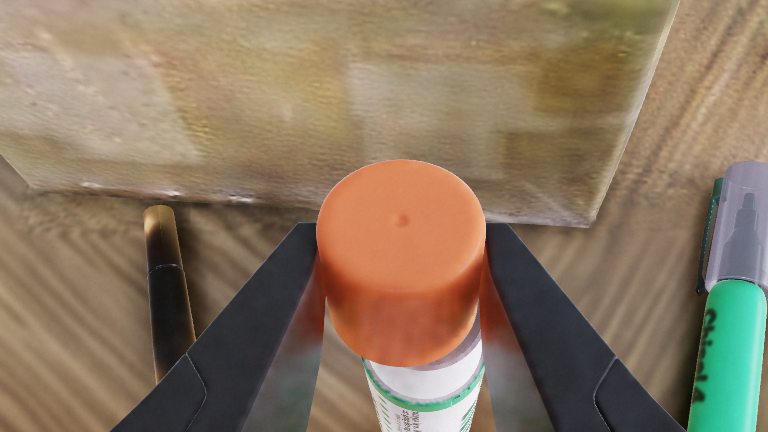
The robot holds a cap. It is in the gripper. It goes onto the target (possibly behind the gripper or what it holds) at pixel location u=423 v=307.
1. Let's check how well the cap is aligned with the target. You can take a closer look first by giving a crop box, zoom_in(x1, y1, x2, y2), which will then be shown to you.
zoom_in(280, 162, 550, 432)
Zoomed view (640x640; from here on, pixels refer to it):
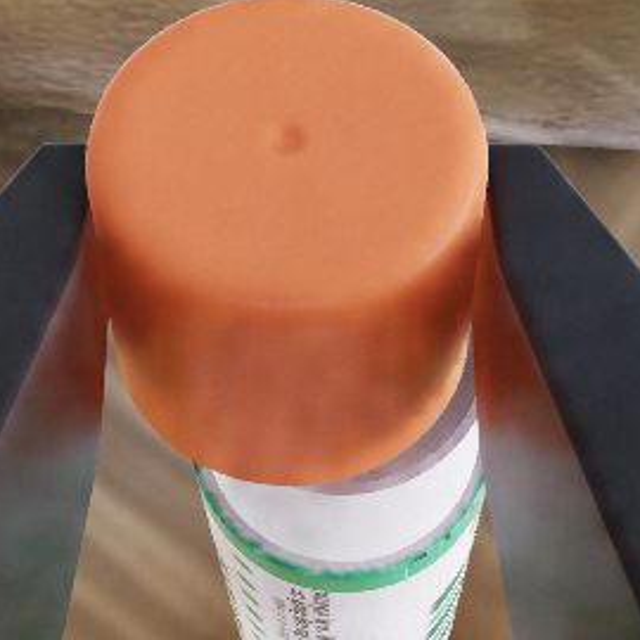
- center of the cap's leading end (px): x=290, y=325
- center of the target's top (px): x=340, y=344
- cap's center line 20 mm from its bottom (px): x=286, y=166
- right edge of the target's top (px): x=495, y=338
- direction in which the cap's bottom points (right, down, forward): [0.03, 0.60, 0.80]
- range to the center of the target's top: 12.9 cm
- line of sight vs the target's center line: 21°
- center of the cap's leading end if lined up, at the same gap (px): x=340, y=330
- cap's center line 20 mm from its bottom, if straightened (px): x=281, y=209
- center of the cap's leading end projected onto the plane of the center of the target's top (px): x=292, y=339
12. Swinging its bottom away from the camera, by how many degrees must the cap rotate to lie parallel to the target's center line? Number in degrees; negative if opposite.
9
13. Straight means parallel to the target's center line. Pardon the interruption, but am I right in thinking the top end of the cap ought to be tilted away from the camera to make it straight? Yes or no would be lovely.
No
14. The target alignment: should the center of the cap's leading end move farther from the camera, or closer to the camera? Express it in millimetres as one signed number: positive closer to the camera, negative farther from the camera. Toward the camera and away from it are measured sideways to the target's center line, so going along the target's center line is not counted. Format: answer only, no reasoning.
0.6
